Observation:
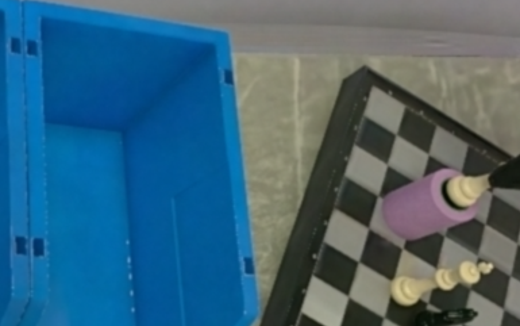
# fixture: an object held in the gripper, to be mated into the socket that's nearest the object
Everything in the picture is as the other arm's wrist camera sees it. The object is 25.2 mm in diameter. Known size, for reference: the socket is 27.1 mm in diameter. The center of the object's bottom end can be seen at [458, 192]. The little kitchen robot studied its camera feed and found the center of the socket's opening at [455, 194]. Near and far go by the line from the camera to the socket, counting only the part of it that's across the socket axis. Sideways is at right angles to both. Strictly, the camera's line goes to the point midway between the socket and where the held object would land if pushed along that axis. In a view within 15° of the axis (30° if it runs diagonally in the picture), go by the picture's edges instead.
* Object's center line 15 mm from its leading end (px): [480, 183]
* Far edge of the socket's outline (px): [466, 189]
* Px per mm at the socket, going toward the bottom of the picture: 1.3
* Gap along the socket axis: 1 mm
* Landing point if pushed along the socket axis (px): [457, 193]
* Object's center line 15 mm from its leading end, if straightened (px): [479, 184]
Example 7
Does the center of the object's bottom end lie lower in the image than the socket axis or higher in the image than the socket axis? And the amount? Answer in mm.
0 mm
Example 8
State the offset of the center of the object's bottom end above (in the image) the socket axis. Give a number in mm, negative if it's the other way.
0
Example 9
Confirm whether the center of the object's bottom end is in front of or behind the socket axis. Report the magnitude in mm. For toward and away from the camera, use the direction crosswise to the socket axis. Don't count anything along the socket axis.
Behind, 2 mm
